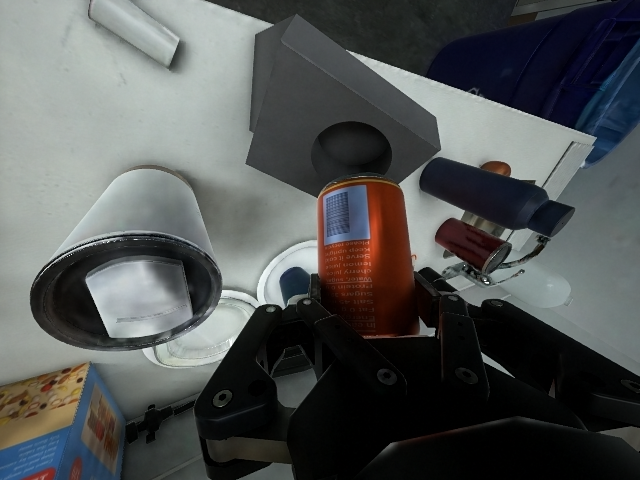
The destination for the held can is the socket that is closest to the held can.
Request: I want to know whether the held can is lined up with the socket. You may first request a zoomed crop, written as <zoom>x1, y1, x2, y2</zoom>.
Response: <zoom>190, 50, 530, 390</zoom>
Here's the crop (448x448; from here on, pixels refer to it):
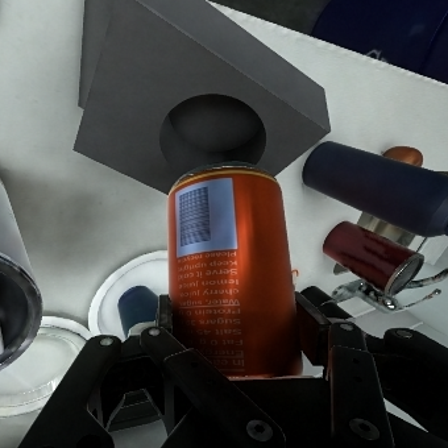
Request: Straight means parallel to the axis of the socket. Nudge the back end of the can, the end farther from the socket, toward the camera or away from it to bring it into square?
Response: Toward the camera
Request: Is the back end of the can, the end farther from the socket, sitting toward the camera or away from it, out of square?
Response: Away from it
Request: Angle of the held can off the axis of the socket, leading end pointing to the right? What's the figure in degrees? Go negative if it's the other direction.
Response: -9.1
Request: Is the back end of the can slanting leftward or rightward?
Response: It slants rightward.
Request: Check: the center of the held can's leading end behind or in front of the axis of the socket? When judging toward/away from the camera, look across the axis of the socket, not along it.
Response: Behind
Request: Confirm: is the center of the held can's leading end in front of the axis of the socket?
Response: No
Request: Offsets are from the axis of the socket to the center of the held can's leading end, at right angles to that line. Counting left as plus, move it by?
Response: 9.5 mm
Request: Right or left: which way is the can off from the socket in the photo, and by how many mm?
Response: Right, 9.5 mm
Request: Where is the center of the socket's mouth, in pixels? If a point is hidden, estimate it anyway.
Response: [210, 144]
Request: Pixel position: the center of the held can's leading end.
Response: [221, 183]
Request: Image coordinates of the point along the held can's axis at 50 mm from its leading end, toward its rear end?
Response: [226, 265]
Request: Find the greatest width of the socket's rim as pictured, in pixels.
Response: 107 px
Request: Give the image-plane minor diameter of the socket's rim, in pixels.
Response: 88 px
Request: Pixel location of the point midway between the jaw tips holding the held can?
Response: [225, 304]
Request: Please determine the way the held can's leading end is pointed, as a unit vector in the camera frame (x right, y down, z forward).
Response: [-0.01, -0.97, 0.25]
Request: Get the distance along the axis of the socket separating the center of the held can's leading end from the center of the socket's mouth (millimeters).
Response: 28.5 mm
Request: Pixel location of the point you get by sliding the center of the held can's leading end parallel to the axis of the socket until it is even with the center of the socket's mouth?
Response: [225, 151]
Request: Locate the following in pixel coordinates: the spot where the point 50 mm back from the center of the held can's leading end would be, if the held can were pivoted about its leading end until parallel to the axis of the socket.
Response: [213, 255]
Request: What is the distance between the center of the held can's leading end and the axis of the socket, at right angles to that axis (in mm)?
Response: 10.4 mm
